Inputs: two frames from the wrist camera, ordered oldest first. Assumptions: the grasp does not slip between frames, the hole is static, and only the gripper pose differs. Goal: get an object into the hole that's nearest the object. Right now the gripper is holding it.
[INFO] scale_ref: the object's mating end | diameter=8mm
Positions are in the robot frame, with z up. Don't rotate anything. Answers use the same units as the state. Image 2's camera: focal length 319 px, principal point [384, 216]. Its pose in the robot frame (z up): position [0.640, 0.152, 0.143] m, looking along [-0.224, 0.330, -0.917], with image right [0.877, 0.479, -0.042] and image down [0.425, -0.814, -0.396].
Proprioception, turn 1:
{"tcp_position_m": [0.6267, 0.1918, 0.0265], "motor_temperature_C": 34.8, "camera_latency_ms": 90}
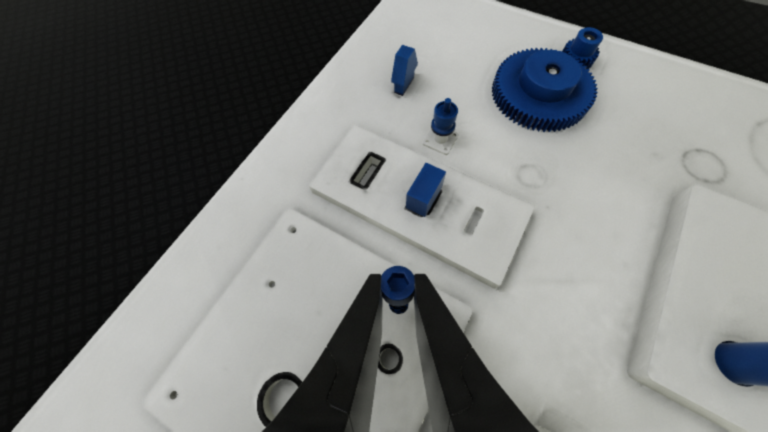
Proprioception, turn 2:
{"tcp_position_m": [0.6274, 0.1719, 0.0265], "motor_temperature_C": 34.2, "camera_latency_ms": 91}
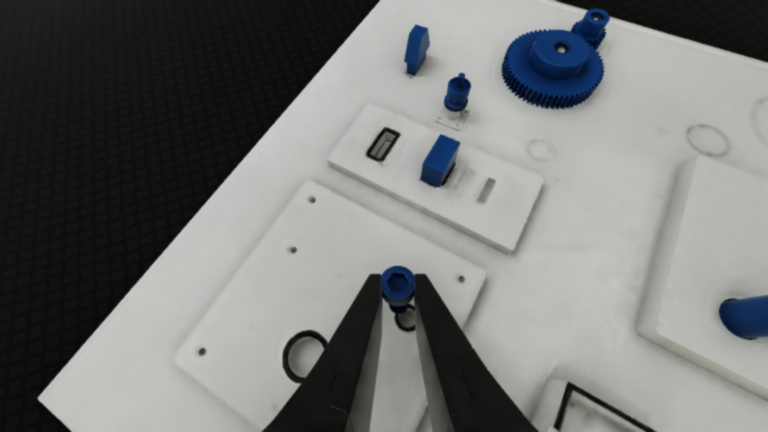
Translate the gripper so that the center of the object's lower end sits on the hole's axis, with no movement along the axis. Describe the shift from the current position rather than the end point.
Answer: [0.0052, -0.0008, 0.0000]
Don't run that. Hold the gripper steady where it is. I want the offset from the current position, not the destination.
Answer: [0.0000, 0.0000, 0.0000]
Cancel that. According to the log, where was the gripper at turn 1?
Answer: [0.6267, 0.1918, 0.0265]
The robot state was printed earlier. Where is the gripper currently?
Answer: [0.6274, 0.1719, 0.0265]
